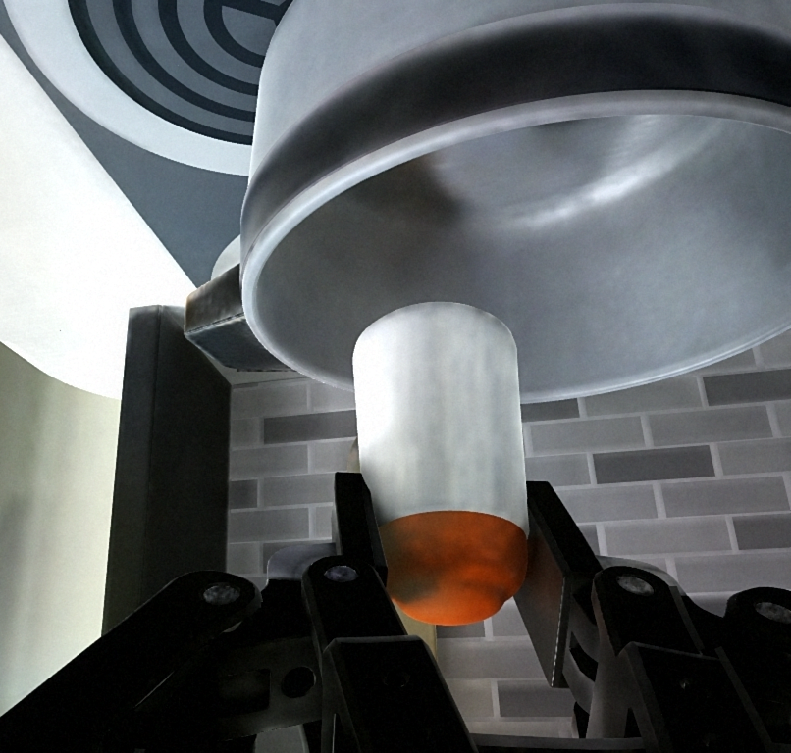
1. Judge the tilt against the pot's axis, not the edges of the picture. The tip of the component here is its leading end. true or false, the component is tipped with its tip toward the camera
false

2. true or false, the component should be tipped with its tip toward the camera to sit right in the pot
true

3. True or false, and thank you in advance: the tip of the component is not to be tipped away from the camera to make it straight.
True

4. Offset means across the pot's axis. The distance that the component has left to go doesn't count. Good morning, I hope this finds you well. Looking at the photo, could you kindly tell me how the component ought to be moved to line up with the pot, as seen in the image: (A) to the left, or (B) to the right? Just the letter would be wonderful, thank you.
B

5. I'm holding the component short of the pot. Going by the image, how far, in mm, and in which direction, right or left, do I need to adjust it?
22.5 mm, right

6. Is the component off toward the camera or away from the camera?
away from the camera

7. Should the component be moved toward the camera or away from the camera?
toward the camera

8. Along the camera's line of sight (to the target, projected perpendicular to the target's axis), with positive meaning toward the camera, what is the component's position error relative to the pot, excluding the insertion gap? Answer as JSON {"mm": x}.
{"mm": -4.0}
